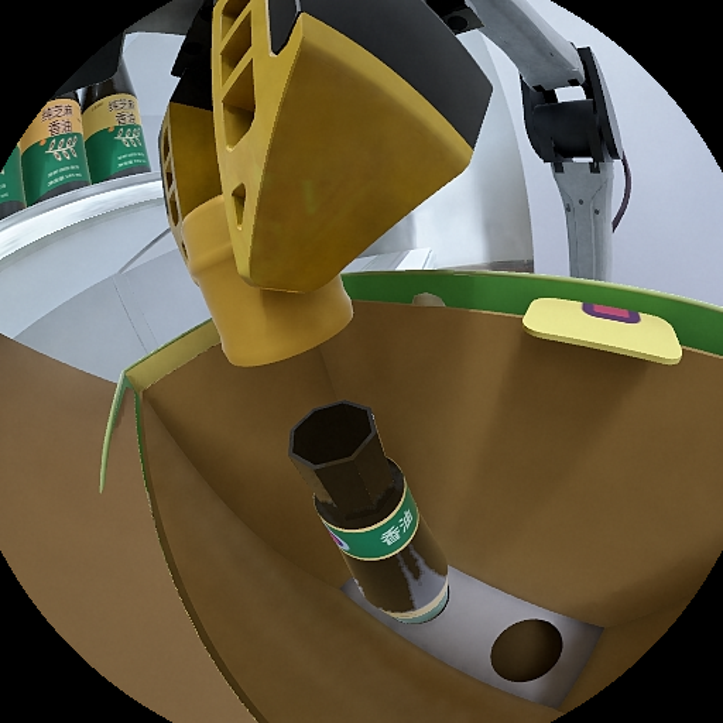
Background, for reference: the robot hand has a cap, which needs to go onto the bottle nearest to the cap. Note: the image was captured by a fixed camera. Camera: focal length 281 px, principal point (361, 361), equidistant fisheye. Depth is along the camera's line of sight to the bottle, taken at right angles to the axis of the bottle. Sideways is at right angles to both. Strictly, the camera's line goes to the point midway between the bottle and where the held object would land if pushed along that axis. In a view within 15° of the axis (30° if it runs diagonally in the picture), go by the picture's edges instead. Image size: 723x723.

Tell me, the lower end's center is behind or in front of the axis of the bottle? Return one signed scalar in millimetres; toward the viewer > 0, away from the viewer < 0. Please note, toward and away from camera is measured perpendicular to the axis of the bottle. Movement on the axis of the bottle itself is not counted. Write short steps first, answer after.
Lower end at (288, 330), bottle at (330, 431)
Gap along the axis ≈ 31.5 mm
Pushed straight on, it lands at (327, 421)
Its miss has a component of 9.9 px away from the viewer
Scale that way ≈ 2.13 px/mm
Offset = 9.9 / 2.13 = 4.6 mm
Answer: -4.6

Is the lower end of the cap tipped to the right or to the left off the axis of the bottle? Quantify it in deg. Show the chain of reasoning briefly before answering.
Lower end at (288, 330)
10 mm back along its center line: (275, 293)
If it were straight, that would be at (274, 293)
The difference has a component of 0.7 px to the right
At about 4.15 px/mm, that's 0.7 / 4.15 = 0.2 mm
Its tail end leans asin(0.2 / 10) = 1° that way, so its lower end points to the left
Answer: Left, 1 degree

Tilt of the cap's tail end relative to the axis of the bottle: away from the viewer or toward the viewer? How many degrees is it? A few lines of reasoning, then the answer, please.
If it were straight, the cap would be seen about 71° from end-on
It's seen about 72° from end-on
Its tail end leans 72 - 71 = 1° away from the viewer, so its lower end points toward the viewer
Answer: Away, 1 degree

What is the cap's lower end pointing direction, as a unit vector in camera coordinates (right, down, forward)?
[0.24, 0.85, 0.48]

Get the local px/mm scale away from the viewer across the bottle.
2.2

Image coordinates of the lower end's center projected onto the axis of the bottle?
(289, 336)
